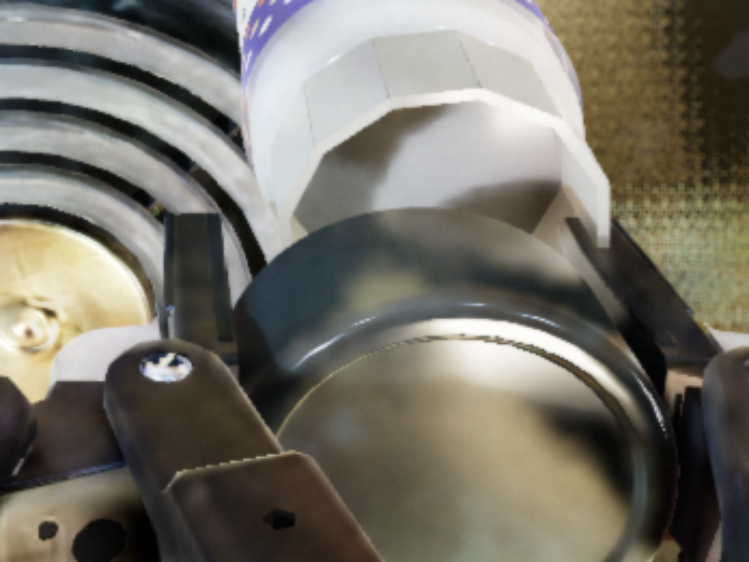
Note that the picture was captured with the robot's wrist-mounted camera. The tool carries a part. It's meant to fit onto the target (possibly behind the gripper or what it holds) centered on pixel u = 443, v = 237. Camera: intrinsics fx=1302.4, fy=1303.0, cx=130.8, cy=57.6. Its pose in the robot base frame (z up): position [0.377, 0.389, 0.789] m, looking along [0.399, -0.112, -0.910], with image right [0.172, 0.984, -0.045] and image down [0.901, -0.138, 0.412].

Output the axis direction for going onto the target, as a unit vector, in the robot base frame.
[0.00, 0.00, -1.00]
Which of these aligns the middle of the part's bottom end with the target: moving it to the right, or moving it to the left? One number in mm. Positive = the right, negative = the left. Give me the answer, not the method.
8.0
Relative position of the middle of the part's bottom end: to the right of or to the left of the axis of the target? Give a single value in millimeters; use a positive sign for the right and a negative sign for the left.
-8.0
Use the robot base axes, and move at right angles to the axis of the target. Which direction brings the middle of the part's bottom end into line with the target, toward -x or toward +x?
-x
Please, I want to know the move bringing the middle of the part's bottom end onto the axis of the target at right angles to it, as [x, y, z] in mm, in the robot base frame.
[-10.9, 6.5, 0.0]
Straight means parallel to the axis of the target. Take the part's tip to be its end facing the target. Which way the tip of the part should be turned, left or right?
It should be turned to the right.
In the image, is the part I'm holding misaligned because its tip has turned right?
No
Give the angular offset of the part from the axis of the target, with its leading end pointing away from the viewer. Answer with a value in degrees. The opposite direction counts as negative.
3
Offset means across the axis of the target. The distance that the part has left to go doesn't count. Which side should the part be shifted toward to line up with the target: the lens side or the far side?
the lens side
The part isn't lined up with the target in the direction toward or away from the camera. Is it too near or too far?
Too far
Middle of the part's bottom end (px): (409, 375)
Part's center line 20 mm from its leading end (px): (446, 492)
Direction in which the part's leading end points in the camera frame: [0.02, -0.35, 0.94]
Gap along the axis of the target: 10.9 mm
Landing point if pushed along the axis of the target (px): (396, 319)
